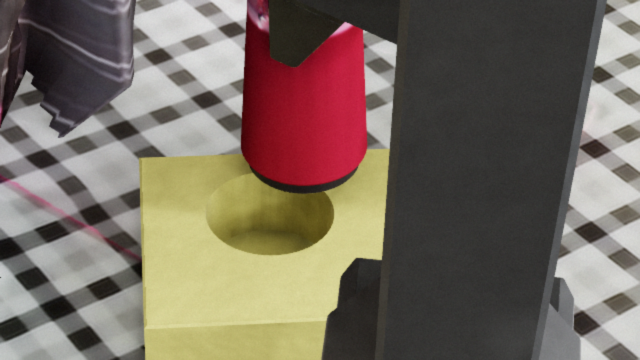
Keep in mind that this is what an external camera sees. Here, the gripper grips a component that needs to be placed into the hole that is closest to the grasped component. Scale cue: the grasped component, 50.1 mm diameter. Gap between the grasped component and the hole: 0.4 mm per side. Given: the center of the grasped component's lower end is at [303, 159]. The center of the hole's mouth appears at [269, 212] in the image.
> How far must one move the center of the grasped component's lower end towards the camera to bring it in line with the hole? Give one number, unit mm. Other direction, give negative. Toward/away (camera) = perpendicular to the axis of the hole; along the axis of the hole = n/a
20.0

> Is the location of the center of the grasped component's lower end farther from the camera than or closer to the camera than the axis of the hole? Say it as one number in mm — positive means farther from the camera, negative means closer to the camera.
20.0

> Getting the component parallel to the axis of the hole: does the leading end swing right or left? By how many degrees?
Left, 1 degree

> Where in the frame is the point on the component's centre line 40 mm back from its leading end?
[304, 78]

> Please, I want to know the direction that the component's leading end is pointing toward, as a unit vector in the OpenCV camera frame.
[-0.01, 0.77, 0.64]

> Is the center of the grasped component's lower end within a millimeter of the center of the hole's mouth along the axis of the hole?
No

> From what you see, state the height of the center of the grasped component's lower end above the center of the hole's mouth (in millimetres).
11.2 mm

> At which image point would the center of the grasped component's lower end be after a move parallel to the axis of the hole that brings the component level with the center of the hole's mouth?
[303, 181]
